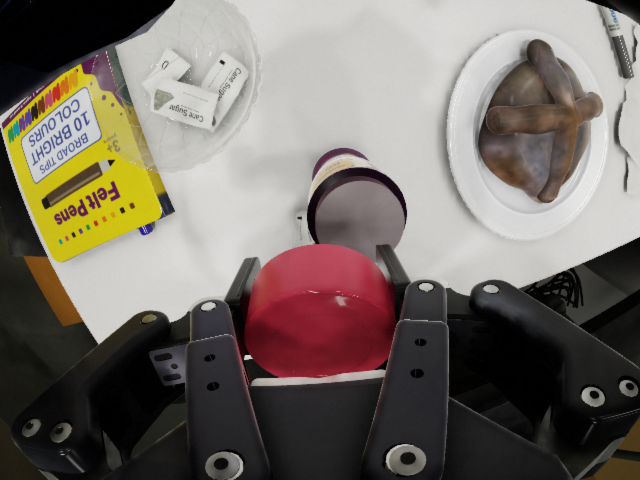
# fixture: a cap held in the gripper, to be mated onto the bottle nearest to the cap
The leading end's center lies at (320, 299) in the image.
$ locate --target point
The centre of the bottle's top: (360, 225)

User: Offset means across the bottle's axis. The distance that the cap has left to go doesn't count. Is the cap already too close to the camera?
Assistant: No
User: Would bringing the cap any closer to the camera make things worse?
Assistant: No
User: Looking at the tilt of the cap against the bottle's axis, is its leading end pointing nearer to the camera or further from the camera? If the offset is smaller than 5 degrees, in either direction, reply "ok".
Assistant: Nearer
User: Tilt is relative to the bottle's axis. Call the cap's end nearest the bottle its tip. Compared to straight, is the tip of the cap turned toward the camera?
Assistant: Yes
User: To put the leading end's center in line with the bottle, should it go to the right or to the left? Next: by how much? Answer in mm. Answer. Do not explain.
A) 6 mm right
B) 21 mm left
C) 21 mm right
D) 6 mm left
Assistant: C
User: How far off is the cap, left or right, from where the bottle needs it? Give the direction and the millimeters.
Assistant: 21 mm left
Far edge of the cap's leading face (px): (330, 341)
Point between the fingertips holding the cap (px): (319, 271)
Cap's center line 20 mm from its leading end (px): (321, 343)
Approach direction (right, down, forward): [-0.01, -0.38, 0.92]
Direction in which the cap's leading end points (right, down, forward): [-0.02, -0.55, 0.83]
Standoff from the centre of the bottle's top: 41 mm
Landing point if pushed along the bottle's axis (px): (319, 252)
